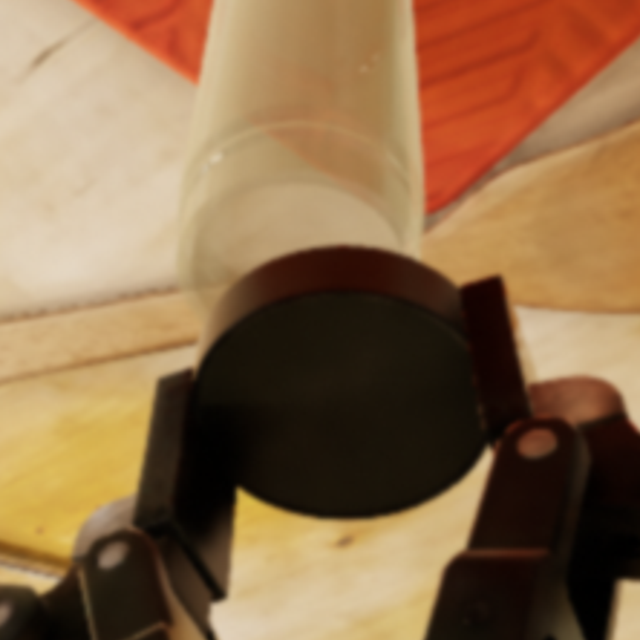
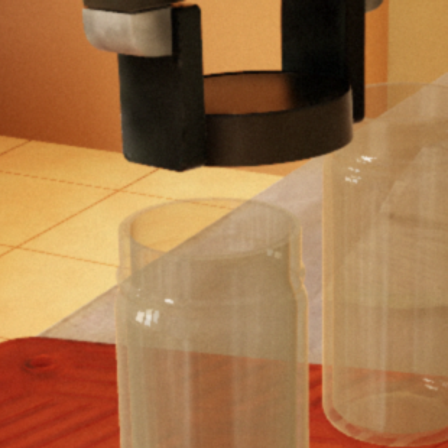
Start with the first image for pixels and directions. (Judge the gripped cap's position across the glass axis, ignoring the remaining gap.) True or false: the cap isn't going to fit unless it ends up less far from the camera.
True
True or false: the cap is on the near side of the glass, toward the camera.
False
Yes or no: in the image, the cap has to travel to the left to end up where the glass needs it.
Yes
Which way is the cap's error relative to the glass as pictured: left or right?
Right
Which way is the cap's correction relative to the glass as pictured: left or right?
Left
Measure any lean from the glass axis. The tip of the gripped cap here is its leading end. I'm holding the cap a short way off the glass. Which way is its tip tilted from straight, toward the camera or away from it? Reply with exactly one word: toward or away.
away
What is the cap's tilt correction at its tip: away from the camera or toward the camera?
The tip needs 4° toward the camera.
